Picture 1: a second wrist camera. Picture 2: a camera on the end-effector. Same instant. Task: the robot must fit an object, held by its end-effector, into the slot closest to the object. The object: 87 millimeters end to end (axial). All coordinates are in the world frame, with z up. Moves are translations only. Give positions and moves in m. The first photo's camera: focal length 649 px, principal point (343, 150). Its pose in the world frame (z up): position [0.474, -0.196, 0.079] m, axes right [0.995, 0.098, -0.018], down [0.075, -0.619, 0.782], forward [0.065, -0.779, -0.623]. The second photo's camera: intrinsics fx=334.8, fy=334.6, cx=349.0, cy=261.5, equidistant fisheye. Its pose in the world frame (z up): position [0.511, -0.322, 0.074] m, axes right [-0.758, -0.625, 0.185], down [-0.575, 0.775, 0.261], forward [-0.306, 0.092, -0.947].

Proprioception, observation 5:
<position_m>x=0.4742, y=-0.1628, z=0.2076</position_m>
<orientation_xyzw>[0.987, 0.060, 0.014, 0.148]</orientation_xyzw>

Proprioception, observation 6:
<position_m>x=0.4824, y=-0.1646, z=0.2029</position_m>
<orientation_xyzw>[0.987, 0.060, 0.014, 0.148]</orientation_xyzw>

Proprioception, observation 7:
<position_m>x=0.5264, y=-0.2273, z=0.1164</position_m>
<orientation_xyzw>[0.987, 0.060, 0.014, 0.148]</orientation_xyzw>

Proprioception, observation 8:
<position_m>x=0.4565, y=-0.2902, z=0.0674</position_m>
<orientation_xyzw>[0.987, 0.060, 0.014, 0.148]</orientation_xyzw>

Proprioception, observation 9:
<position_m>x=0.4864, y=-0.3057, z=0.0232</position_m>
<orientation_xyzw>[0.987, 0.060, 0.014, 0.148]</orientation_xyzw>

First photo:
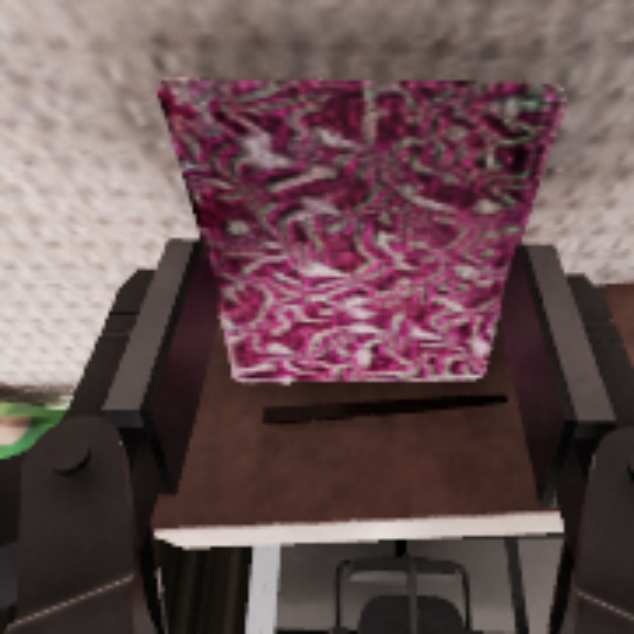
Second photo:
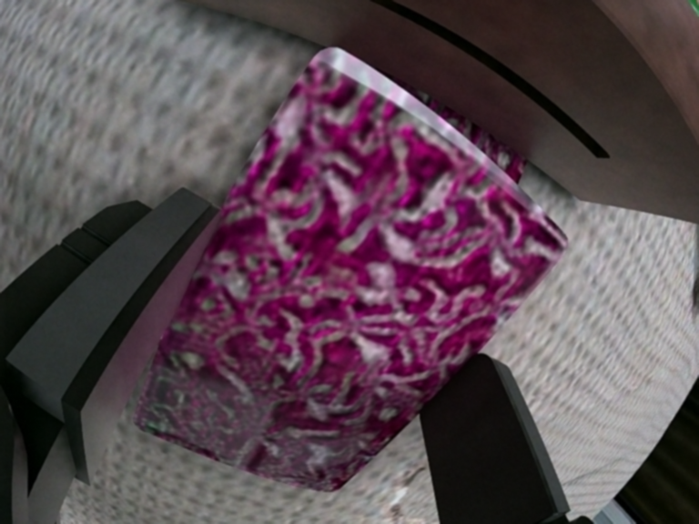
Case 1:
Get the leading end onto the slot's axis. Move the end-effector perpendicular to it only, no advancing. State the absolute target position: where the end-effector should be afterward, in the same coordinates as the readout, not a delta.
x=0.4899, y=-0.3047, z=0.0257
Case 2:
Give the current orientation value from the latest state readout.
[0.987, 0.060, 0.014, 0.148]
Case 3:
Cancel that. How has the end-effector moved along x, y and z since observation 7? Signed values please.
x=-0.0400, y=-0.0784, z=-0.0932
